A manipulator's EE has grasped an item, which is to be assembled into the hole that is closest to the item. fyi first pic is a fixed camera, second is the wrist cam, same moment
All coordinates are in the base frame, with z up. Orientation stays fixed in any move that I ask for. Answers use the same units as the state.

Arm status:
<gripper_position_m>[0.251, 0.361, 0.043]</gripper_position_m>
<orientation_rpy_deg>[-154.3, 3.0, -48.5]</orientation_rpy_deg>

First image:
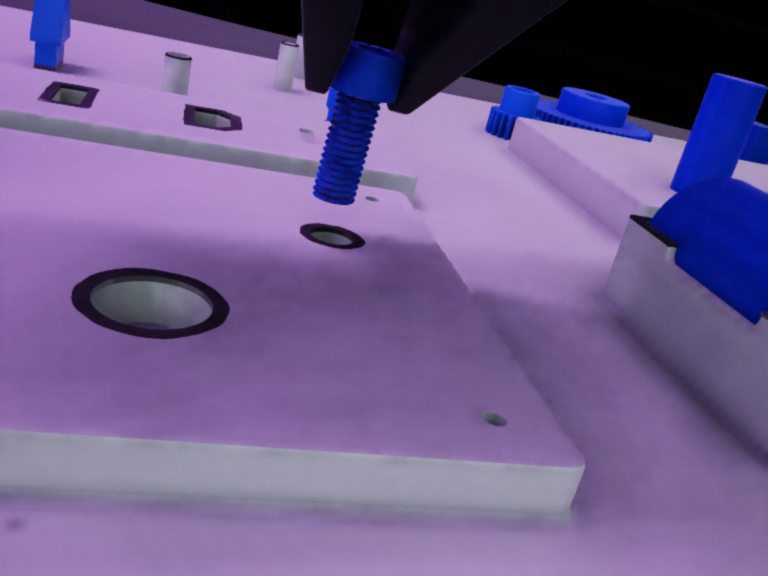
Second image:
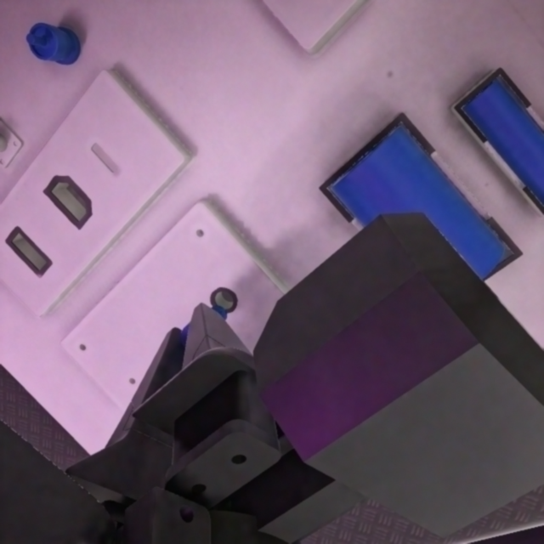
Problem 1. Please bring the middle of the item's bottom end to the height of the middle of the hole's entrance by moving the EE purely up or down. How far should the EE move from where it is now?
[0.000, 0.000, -0.009]
